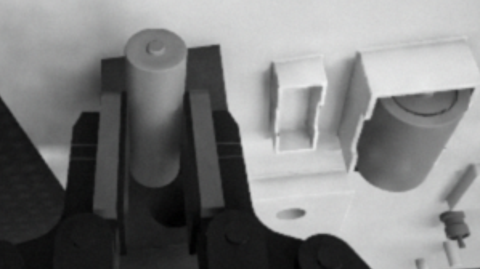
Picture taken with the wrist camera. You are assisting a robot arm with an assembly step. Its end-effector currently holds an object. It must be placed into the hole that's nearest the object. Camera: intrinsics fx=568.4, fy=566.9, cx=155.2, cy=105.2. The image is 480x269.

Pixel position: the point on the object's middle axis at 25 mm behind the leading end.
(155, 115)
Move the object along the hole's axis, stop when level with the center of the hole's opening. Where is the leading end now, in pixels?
(159, 181)
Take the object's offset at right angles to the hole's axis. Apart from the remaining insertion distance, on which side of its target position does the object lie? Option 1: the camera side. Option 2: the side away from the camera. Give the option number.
2
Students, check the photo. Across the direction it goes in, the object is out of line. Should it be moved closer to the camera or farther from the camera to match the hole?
Closer
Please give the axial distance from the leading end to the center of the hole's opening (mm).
10
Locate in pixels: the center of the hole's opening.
(175, 200)
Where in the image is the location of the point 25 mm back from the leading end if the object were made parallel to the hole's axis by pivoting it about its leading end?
(139, 126)
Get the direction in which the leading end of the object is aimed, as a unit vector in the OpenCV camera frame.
[-0.01, 0.65, 0.76]
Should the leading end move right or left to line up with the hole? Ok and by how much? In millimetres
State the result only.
3 mm right
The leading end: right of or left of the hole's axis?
left
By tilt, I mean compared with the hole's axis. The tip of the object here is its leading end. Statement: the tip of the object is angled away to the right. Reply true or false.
false
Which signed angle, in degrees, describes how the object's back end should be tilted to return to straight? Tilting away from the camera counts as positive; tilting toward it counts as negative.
-5°
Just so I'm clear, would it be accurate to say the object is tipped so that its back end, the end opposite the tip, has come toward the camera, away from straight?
No
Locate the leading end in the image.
(154, 167)
